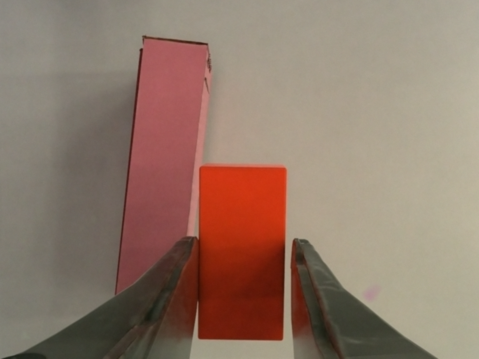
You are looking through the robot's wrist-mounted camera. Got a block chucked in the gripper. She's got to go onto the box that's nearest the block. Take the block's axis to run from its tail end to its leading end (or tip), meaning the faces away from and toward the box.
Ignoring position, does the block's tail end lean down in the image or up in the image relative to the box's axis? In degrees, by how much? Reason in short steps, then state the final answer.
Leading end at (243, 244)
10 mm back along its center line: (242, 252)
If it were straight, that would be at (242, 250)
The difference has a component of 1.9 px down in the image
At about 3.44 px/mm, that's 1.9 / 3.44 = 0.6 mm
Its tail end leans asin(0.6 / 10) = 3° that way, so its leading end points up in the image
Answer: 3° down
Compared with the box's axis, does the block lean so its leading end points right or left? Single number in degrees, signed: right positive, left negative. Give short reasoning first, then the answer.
Leading end at (243, 244)
10 mm back along its center line: (242, 252)
If it were straight, that would be at (242, 250)
The difference has a component of 0.3 px left
At about 3.45 px/mm, that's 0.3 / 3.45 = 0.1 mm
Its tail end leans asin(0.1 / 10) = 1° that way, so its leading end points right
Answer: +1
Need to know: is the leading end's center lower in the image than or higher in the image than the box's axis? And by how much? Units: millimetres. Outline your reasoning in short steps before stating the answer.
Leading end at (243, 244), box at (156, 202)
Gap along the axis ≈ 33.6 mm
Pushed straight on, it lands at (246, 228)
Its miss has a component of 25.7 px down in the image
Scale that way ≈ 2.63 px/mm
Offset = 25.7 / 2.63 = 9.8 mm
Answer: 9.8 mm lower
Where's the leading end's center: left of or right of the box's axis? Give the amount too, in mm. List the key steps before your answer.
Leading end at (243, 244), box at (156, 202)
Gap along the axis ≈ 33.6 mm
Pushed straight on, it lands at (246, 228)
Its miss has a component of 89.3 px right
Scale that way ≈ 2.64 px/mm
Offset = 89.3 / 2.64 = 33.8 mm
Answer: 33.8 mm right
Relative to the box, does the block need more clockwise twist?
Yes.
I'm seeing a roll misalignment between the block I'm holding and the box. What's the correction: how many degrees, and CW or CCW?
5° CW
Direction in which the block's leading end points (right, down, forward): [0.00, -0.07, 1.00]
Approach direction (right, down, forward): [-0.01, -0.01, 1.00]
